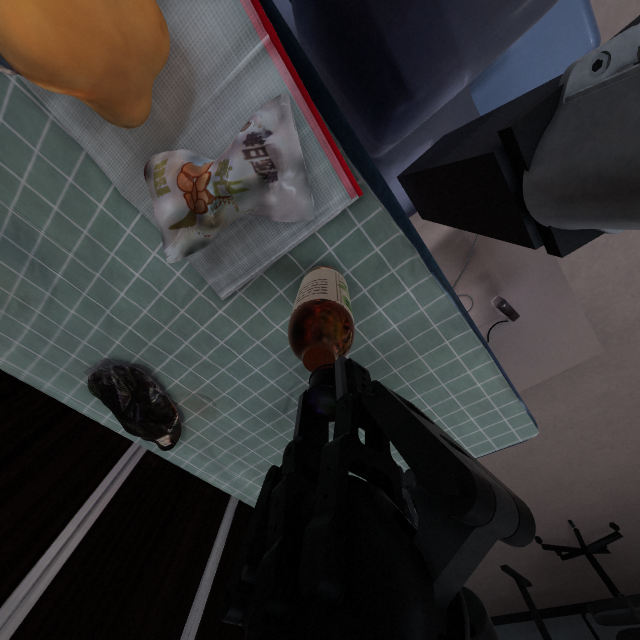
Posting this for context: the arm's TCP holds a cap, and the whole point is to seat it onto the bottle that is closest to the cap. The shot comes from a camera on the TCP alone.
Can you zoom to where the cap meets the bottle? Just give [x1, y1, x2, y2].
[290, 320, 400, 430]
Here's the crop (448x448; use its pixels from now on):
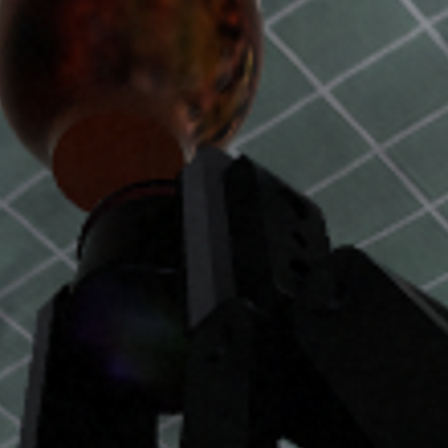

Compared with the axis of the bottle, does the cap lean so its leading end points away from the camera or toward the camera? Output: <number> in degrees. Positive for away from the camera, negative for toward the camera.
+6

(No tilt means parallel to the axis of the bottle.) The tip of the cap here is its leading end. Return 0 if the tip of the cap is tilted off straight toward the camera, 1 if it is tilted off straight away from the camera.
1

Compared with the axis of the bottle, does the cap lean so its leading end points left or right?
Right

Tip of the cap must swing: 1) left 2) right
1

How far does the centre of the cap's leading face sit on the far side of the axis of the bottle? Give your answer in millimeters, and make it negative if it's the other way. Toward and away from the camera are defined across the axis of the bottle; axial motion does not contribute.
+2

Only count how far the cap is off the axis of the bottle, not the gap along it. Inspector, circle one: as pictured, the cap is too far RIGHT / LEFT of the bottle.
Right

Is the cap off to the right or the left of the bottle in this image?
The right

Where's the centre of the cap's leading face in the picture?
(172, 260)

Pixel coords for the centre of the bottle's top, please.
(118, 167)

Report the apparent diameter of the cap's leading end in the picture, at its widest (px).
193 px

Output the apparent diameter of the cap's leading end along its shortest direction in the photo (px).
155 px

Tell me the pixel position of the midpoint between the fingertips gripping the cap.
(165, 278)

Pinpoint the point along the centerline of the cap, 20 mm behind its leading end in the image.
(155, 340)

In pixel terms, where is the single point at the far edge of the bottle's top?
(118, 220)

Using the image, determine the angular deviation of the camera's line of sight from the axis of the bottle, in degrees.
38 deg

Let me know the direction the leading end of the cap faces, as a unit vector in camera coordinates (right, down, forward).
[0.18, -0.38, 0.91]

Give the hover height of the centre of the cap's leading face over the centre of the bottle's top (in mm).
23 mm

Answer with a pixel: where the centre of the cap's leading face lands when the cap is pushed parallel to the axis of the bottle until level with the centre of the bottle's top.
(171, 177)

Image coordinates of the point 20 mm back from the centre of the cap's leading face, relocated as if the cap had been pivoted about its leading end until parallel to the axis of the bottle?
(173, 351)

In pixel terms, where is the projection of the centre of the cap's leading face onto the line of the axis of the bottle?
(113, 249)
